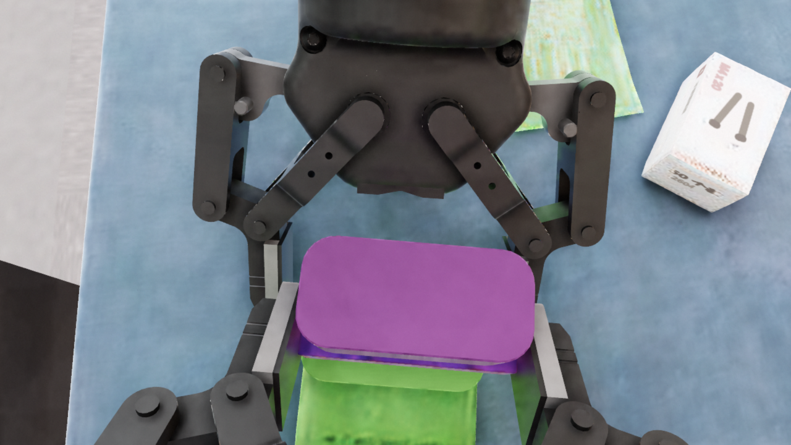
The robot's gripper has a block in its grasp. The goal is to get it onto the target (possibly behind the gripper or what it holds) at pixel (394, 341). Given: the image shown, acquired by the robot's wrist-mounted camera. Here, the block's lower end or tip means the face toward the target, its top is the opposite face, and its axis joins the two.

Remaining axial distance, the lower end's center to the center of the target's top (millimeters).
Unclear from nearly end-on: roughly 0 to 10 mm. A look from the side would help.
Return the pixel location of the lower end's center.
(408, 316)
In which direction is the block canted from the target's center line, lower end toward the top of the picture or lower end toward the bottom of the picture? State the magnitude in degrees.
0 degrees
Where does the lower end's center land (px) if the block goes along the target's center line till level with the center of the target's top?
(407, 318)
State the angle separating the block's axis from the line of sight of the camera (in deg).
7
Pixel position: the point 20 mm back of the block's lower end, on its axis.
(411, 308)
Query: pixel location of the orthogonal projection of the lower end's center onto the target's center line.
(395, 340)
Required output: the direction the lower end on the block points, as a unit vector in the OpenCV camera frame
[-0.02, 0.27, 0.96]
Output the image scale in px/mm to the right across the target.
3.0
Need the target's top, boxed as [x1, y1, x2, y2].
[303, 294, 486, 392]
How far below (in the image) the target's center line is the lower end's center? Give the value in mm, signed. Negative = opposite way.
-8
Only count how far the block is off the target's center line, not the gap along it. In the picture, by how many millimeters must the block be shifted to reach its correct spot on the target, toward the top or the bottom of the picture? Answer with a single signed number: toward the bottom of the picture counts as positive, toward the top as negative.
+8 mm
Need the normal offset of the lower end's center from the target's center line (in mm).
9
